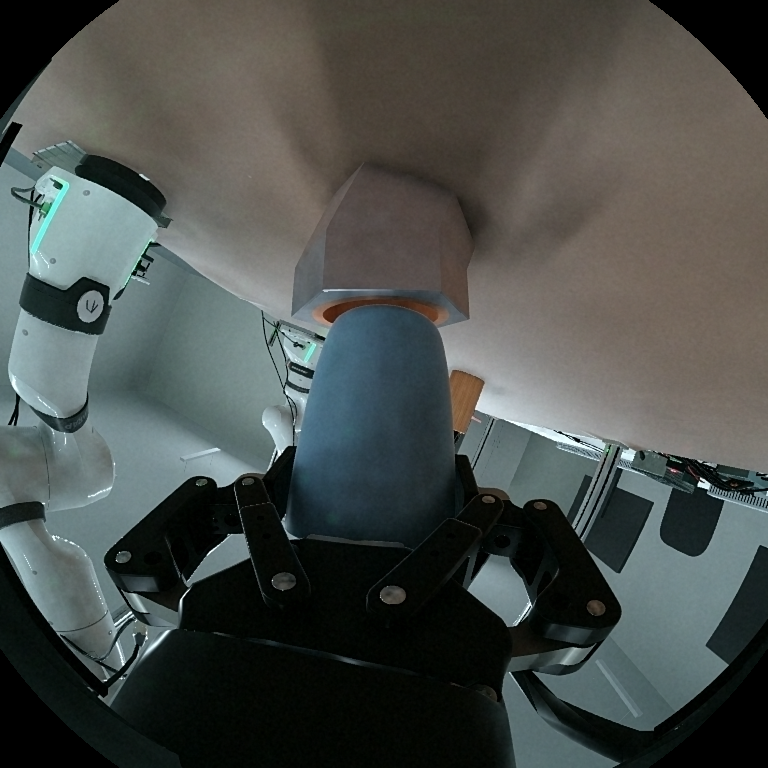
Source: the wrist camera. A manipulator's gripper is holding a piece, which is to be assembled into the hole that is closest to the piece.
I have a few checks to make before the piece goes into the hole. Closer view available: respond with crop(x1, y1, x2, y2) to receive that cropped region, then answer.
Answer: crop(150, 110, 570, 530)
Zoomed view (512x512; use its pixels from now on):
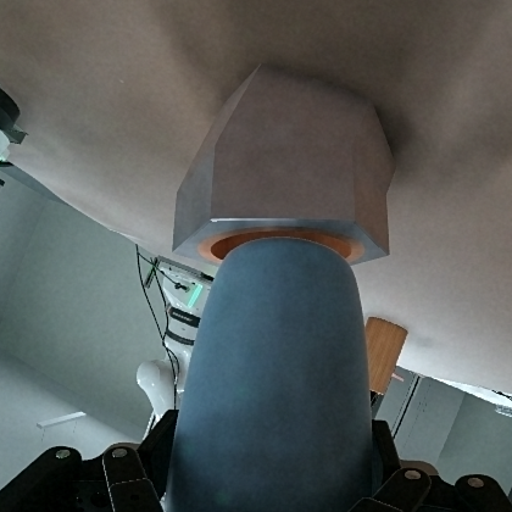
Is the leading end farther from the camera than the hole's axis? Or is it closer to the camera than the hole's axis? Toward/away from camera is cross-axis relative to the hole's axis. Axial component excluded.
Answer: Closer
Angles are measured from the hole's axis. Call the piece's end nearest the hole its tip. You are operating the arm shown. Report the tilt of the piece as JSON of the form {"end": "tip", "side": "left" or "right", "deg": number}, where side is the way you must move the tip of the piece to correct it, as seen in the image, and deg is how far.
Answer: {"end": "tip", "side": "left", "deg": 4}
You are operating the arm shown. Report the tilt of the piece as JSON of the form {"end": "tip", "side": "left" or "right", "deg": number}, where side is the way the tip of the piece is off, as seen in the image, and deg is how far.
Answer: {"end": "tip", "side": "right", "deg": 4}
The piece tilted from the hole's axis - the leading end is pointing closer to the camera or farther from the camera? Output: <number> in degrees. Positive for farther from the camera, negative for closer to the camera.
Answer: 13
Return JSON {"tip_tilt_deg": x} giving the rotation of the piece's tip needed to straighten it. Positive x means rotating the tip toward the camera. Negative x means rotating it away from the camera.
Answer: {"tip_tilt_deg": 13}
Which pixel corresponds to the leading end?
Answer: [288, 262]
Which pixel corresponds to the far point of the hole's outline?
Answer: [281, 268]
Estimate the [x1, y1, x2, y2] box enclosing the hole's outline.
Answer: [210, 230, 351, 268]
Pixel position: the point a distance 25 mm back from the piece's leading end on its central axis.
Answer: [283, 316]
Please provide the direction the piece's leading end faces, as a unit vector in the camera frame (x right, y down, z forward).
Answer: [0.08, -0.96, 0.27]
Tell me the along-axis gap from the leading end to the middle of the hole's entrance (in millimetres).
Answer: 7
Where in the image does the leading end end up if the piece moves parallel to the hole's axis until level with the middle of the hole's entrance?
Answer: [288, 245]
